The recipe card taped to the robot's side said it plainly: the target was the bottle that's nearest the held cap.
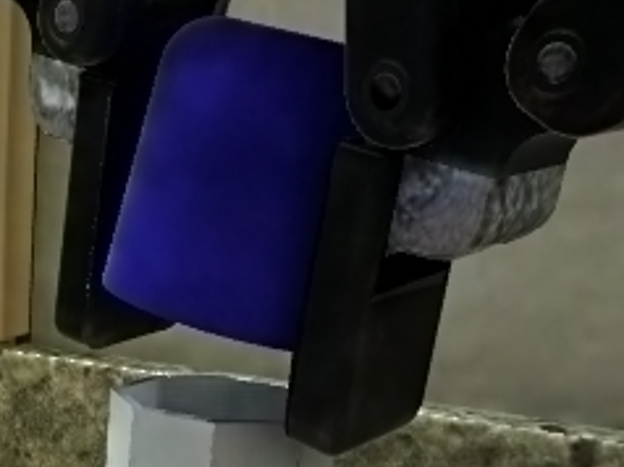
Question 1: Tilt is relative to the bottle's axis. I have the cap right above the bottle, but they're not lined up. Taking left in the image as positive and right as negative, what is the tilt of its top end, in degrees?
-11°
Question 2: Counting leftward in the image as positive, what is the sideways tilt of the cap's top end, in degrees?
-11°
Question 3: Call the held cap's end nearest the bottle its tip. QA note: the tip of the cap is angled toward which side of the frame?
Left
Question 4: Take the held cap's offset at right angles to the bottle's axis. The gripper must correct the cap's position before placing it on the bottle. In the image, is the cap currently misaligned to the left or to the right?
To the right
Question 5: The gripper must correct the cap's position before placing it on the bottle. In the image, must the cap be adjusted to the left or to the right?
To the left
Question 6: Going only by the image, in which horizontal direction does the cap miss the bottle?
Rightward
